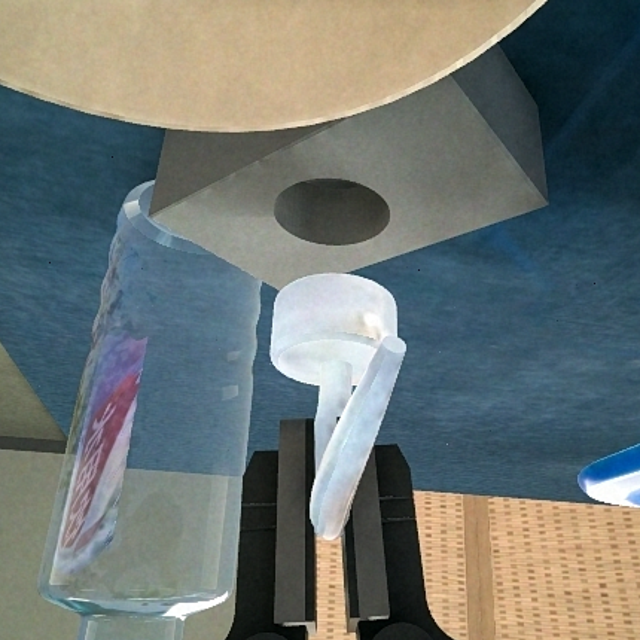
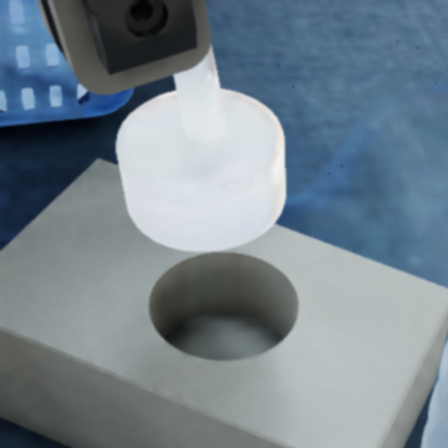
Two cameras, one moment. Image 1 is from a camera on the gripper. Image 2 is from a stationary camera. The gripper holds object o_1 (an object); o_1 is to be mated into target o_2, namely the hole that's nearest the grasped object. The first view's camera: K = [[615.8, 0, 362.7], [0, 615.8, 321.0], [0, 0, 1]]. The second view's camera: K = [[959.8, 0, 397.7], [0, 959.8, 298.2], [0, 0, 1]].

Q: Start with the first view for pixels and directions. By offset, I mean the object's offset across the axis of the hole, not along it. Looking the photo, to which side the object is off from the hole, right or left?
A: Right
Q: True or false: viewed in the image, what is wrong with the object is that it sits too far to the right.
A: True
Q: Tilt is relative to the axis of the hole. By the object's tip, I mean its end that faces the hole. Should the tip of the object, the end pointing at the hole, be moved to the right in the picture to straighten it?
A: Yes
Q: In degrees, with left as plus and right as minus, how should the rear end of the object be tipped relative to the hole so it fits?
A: +2°
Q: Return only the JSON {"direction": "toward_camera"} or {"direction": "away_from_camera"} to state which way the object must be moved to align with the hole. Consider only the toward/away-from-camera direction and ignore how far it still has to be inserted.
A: {"direction": "away_from_camera"}
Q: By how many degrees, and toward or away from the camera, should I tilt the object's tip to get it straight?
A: 4 degrees, toward the camera.
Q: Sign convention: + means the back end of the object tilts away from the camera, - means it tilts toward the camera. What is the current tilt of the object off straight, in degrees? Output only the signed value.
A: -4
